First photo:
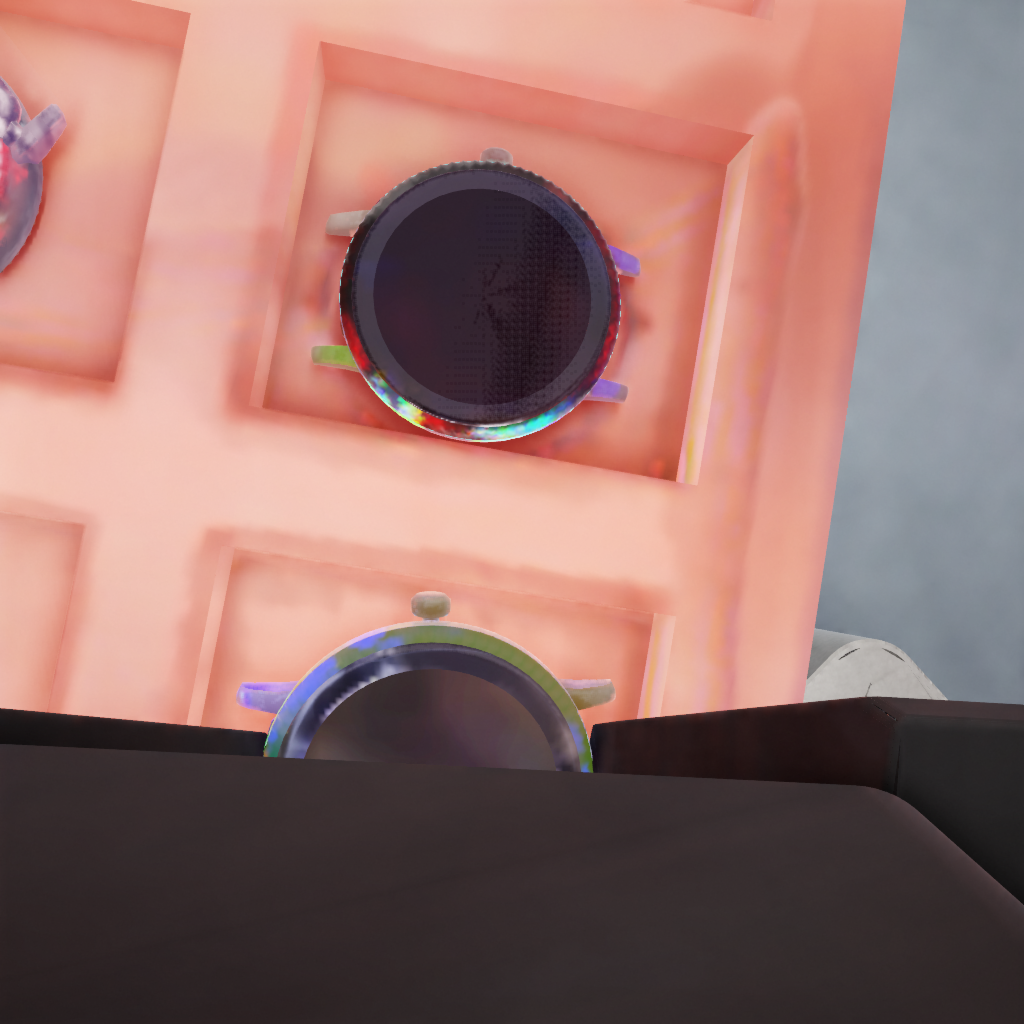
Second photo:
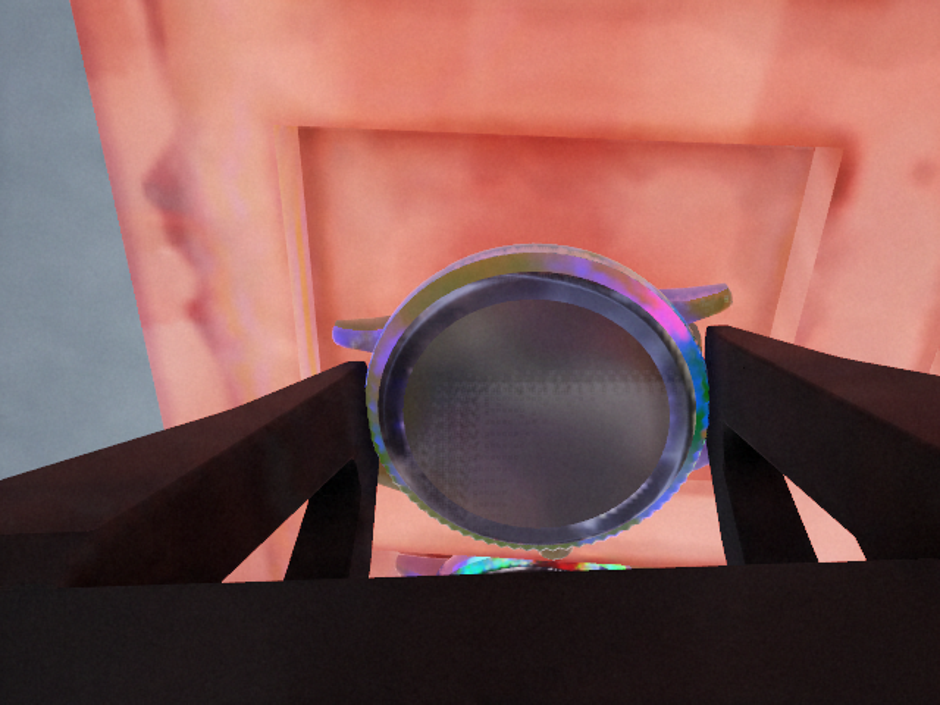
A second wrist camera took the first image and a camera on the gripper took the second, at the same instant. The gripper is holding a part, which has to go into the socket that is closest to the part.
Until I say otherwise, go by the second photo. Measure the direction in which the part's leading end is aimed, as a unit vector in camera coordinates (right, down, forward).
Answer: [0.08, -0.46, 0.88]
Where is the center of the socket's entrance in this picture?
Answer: (540, 323)
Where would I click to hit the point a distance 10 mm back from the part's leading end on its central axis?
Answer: (535, 415)
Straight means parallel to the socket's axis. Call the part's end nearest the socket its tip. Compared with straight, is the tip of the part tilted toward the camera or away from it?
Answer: The tip is tilted 11° away from the camera.
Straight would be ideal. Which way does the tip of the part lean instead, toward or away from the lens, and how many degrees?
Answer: Away from the lens, 11°
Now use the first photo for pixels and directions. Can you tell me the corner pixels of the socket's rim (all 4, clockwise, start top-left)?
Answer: (217, 541), (676, 615), (619, 995), (143, 943)
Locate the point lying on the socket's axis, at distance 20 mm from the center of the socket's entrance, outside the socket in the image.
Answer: (426, 809)
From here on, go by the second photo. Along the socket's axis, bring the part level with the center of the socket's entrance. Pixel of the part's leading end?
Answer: (538, 344)
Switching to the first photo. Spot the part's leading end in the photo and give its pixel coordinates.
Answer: (428, 758)
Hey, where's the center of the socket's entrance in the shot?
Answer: (421, 772)
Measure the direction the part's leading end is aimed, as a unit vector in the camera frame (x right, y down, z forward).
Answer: [-0.10, -0.15, 0.98]
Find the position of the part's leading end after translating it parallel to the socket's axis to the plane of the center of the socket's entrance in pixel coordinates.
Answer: (426, 748)
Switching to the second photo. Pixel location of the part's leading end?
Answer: (537, 376)
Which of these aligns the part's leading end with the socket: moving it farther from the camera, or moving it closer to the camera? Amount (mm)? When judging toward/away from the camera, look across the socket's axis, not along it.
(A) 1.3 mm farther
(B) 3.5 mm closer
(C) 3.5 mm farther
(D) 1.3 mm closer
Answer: B
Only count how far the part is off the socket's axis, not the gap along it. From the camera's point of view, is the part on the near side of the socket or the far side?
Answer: The far side.
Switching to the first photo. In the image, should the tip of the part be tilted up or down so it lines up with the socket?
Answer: down
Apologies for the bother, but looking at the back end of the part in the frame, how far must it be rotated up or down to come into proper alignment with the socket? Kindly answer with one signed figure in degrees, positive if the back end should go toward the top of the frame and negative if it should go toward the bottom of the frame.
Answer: +11°
